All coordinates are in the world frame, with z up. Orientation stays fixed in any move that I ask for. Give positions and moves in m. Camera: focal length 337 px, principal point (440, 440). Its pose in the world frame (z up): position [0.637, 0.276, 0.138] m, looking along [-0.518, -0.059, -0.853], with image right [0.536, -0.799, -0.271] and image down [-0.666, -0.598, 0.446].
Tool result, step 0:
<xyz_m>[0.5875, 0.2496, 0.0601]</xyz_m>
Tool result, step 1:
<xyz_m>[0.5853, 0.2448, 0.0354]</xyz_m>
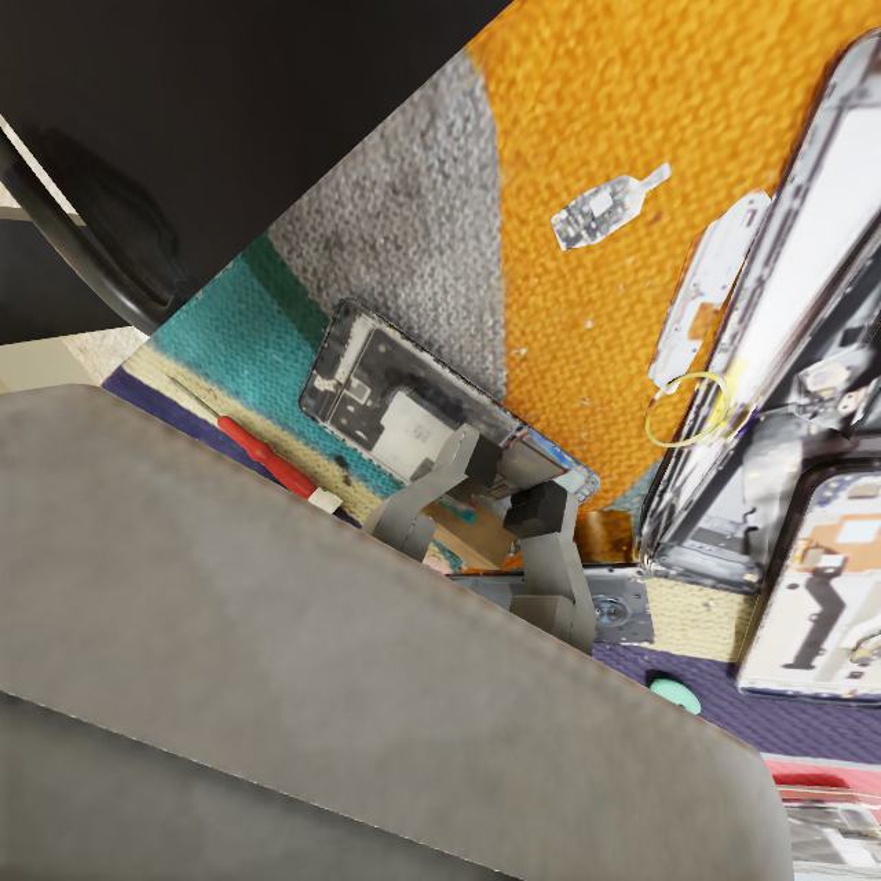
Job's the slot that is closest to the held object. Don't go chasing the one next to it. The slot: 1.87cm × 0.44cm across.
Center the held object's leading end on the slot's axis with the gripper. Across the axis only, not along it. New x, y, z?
[0.5861, 0.2404, 0.0341]
